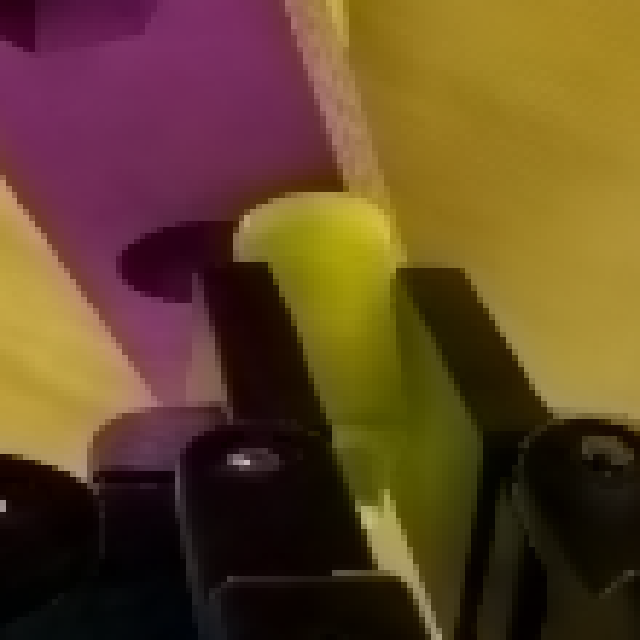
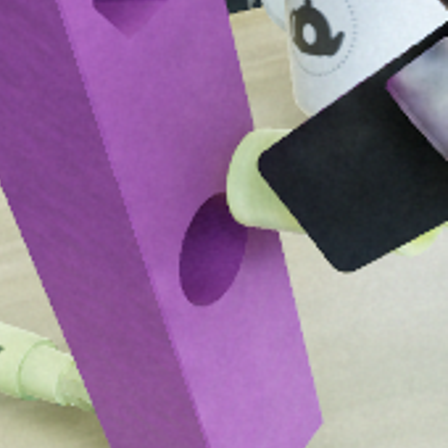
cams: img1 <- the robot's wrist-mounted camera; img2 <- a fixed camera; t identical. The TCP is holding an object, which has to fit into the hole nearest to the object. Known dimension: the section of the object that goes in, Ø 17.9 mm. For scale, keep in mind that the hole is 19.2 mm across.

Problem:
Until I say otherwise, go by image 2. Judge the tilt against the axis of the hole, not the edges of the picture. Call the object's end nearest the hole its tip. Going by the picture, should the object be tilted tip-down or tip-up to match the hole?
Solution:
tip-up
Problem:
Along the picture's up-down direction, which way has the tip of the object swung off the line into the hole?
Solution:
Downward
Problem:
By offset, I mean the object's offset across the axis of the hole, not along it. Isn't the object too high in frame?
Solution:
Yes
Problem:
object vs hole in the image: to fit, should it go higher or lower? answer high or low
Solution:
low
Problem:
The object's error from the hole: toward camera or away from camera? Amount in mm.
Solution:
Away from camera, 4.8 mm.
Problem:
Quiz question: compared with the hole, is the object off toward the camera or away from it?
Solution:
Away from it
